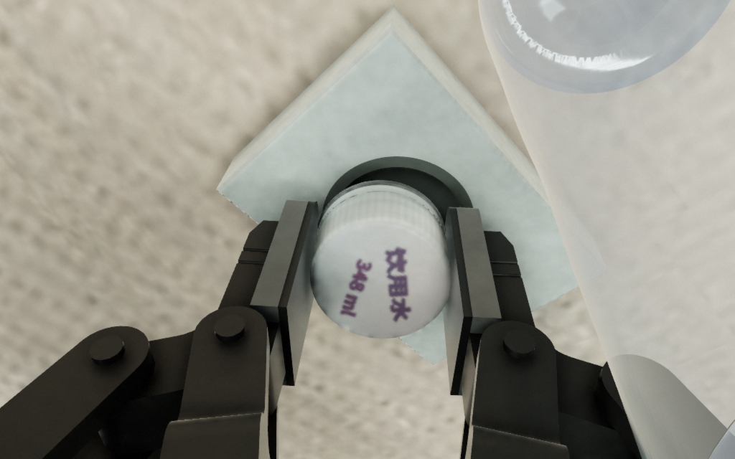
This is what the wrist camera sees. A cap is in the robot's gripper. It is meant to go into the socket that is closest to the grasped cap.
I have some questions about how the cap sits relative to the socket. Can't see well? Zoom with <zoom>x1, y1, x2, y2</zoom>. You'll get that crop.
<zoom>270, 80, 530, 340</zoom>
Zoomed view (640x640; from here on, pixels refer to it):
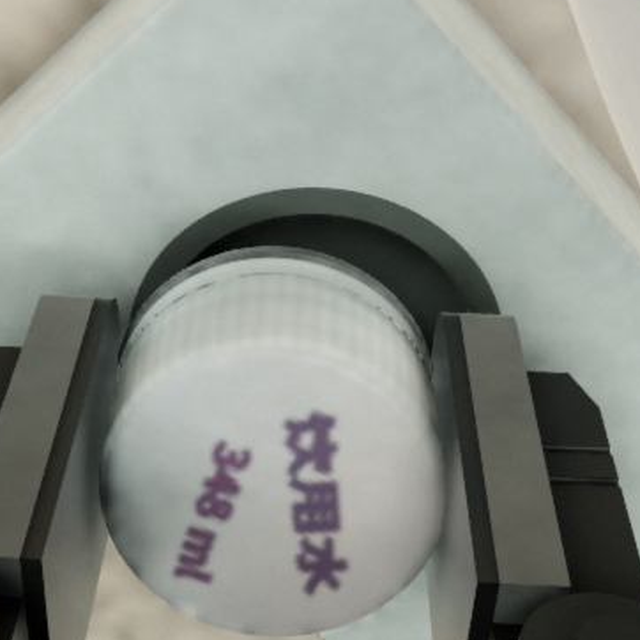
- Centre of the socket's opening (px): (314, 353)
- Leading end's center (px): (273, 394)
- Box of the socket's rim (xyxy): [156, 214, 475, 474]
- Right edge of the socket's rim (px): (475, 365)
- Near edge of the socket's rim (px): (326, 214)
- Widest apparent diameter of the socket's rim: 319 px
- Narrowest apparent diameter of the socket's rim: 260 px
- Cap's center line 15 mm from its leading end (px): (267, 474)
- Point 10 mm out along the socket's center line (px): (311, 412)
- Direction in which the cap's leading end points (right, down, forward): [0.06, -0.45, 0.89]
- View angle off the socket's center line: 35°

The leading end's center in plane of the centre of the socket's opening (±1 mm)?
No
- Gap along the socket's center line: 9.6 mm
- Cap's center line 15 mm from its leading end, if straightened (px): (264, 496)

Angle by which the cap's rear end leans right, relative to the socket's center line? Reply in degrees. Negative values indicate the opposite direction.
1

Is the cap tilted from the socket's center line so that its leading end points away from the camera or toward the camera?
Away

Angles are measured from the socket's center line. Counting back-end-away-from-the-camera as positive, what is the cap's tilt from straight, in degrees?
-9 degrees

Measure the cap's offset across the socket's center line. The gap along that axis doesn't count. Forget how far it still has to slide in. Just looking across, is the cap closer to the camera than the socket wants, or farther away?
closer

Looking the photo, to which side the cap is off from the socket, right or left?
Left

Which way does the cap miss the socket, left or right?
left
